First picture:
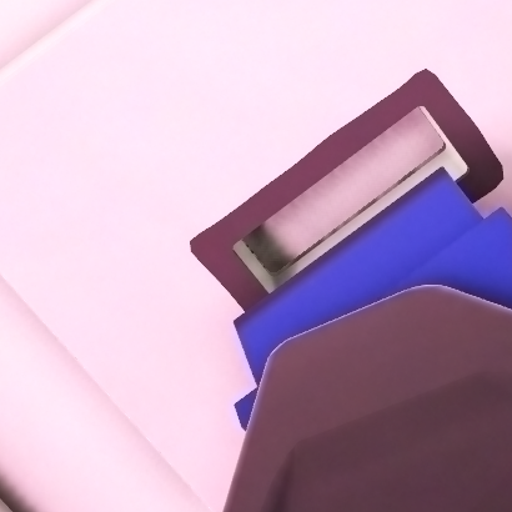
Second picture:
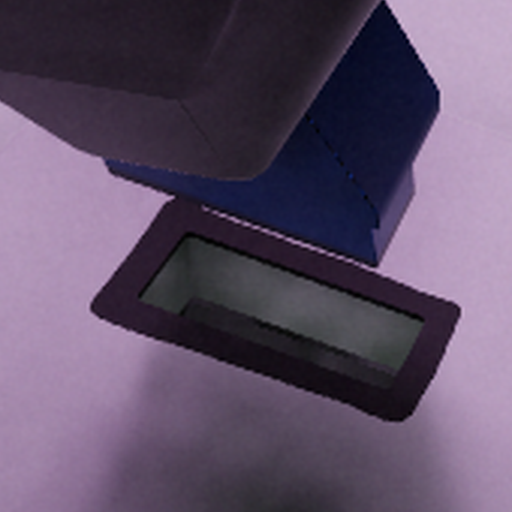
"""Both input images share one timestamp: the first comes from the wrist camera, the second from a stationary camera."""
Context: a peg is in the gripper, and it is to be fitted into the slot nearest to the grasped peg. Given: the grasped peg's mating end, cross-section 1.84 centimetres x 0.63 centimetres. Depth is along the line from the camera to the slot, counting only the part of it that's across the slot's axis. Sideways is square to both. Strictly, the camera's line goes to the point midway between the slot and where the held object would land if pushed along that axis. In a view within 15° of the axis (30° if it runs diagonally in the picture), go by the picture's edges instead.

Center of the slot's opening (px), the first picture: [352, 209]
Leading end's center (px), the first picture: [360, 272]
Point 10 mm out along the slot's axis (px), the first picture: [373, 246]
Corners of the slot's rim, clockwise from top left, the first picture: [228, 247], [422, 101], [473, 171], [283, 314]
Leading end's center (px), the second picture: [266, 183]
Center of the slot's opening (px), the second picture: [286, 308]
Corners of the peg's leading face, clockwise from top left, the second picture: [156, 98], [415, 192], [377, 269], [108, 173]
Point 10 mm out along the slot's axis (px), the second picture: [287, 226]
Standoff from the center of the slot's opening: 13.4 mm
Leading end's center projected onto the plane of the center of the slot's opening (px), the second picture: [266, 298]
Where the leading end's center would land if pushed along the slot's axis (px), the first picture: [334, 219]

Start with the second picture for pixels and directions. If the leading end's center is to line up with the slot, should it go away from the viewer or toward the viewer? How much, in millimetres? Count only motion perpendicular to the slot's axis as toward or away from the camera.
Toward, 1.0 mm

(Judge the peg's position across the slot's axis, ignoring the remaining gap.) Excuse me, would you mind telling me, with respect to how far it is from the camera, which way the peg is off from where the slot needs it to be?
Too far from the camera

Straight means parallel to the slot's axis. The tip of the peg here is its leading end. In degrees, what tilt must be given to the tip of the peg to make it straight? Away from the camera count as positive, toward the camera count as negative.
-13°

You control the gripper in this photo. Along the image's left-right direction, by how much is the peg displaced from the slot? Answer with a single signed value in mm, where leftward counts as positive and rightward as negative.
+1.4 mm

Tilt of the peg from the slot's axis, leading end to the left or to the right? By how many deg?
Right, 7 degrees

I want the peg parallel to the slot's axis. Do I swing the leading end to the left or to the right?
Left

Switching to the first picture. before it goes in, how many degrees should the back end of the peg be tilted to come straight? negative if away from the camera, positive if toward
+14°

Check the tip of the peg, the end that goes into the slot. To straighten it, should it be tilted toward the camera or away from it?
Away from it
